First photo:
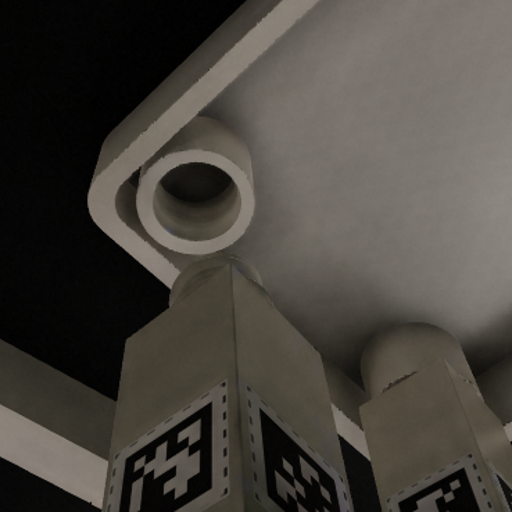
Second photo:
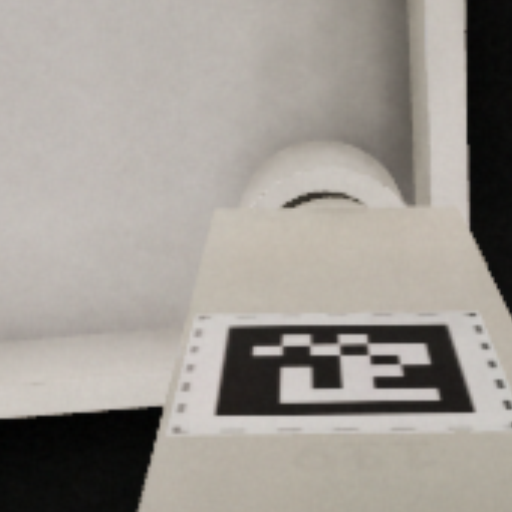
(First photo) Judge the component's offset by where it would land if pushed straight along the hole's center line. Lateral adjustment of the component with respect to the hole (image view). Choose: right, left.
Left
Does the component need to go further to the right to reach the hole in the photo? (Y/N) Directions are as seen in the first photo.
N
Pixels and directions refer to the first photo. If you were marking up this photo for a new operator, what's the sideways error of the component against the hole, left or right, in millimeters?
Right, 6.3 mm
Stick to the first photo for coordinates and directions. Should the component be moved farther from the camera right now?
No
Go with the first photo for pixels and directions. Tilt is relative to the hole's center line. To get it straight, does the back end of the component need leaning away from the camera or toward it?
Away from the camera
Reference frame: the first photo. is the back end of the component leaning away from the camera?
no
